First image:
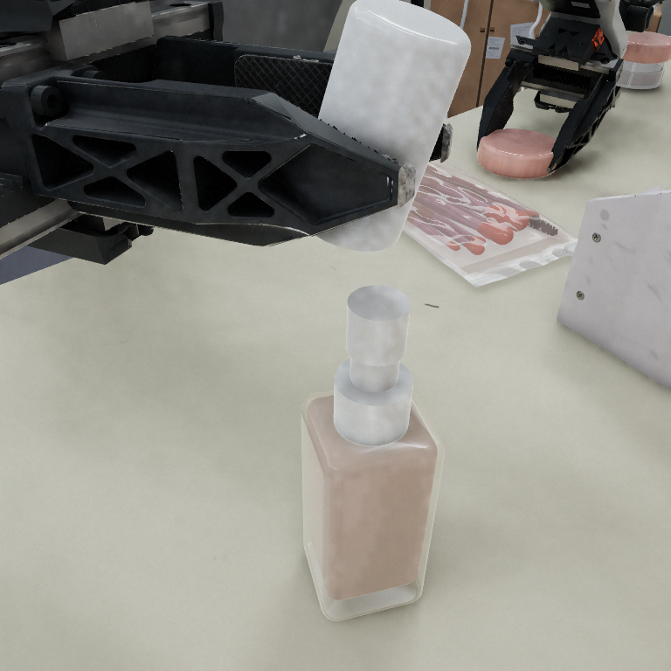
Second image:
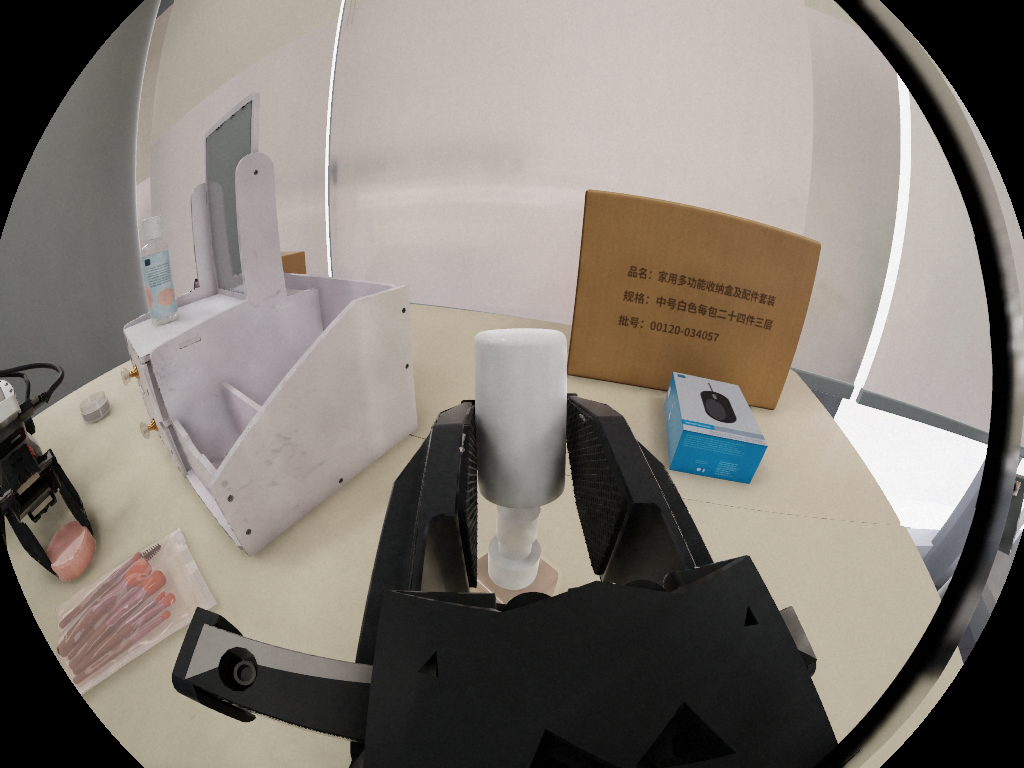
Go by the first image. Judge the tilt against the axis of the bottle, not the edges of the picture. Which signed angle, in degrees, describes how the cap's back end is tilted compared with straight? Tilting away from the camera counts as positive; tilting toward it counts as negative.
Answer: -2°
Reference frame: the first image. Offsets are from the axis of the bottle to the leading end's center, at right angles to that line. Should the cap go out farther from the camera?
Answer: No
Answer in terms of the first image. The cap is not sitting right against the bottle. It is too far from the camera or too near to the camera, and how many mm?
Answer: Too far from the camera, by 4.3 mm.
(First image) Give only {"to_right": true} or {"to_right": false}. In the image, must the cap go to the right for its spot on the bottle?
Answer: {"to_right": true}
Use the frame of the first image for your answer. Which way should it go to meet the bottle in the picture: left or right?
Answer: Right
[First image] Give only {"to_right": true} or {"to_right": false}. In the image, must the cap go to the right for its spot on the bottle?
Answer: {"to_right": true}
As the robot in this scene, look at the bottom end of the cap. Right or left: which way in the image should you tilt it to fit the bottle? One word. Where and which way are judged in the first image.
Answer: right
